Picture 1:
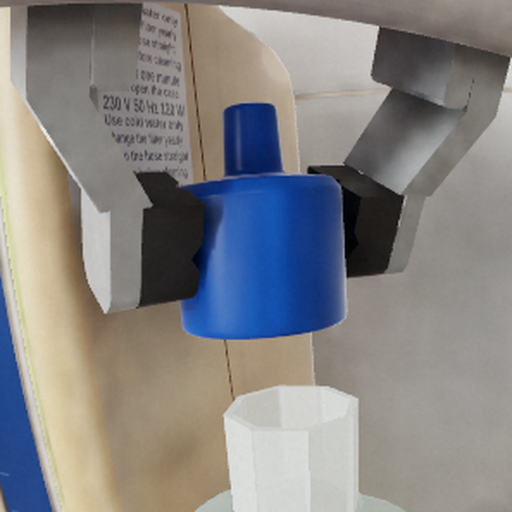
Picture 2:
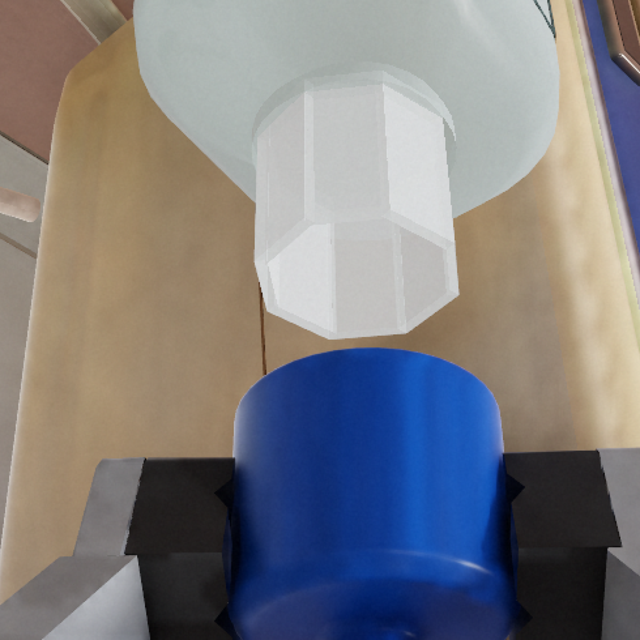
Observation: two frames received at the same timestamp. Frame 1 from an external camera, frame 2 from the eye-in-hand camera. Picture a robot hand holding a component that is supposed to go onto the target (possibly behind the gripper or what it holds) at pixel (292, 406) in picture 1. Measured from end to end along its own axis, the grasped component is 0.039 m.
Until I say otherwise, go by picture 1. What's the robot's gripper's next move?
Move the component 3.9 mm right and 6.7 mm to the near side. Then guide it straight on.
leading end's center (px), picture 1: (264, 321)
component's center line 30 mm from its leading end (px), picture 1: (252, 151)
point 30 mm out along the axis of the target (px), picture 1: (282, 230)
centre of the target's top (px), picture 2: (357, 278)
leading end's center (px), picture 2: (366, 418)
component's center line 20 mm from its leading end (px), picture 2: (372, 588)
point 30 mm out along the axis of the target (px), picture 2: (366, 516)
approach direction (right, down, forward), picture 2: [0.02, -0.77, 0.64]
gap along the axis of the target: 13.7 mm
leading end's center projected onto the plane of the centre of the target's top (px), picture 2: (362, 319)
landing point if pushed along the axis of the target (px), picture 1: (269, 394)
